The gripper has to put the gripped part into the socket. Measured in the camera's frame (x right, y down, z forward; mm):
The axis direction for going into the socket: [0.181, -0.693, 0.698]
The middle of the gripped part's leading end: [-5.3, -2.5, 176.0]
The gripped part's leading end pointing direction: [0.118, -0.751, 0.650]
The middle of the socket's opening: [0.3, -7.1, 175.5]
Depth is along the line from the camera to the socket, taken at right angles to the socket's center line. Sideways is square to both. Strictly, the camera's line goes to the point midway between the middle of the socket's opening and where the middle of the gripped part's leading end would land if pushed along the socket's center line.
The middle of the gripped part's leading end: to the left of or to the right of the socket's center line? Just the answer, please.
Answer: left
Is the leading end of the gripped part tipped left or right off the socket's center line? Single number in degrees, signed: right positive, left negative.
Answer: -4
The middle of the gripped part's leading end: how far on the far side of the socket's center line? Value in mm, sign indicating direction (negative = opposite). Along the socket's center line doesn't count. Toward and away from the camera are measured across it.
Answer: 4.5
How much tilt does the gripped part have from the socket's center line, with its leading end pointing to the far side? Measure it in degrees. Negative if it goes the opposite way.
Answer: -3
